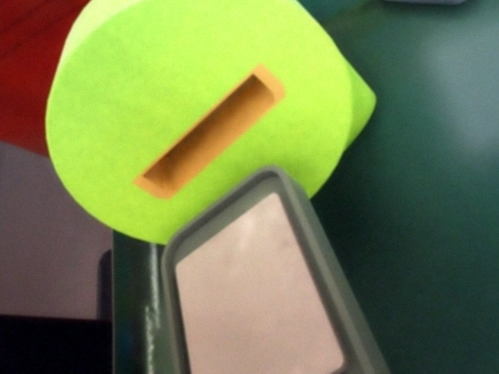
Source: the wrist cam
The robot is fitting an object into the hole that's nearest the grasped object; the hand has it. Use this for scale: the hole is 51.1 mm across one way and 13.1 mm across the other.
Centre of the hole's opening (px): (209, 137)
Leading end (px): (226, 208)
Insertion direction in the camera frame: [-0.20, -0.55, 0.81]
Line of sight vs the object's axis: 49°
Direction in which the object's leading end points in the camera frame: [-0.24, -0.63, 0.74]
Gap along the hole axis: 19 mm
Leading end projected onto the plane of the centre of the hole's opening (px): (218, 173)
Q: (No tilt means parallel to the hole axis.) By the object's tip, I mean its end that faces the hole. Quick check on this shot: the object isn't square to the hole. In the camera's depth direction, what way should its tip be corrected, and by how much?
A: Away from the camera, 7°
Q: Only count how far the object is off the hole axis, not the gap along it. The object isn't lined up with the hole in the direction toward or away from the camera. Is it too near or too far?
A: Too far
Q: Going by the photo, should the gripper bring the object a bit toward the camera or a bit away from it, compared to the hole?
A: A bit toward the camera, 15 mm.
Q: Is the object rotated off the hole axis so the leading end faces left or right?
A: Left
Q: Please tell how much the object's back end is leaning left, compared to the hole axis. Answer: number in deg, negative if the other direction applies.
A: -2
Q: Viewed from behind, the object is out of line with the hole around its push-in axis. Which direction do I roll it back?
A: Counterclockwise
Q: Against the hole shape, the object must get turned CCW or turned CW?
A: CCW
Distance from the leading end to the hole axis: 15 mm
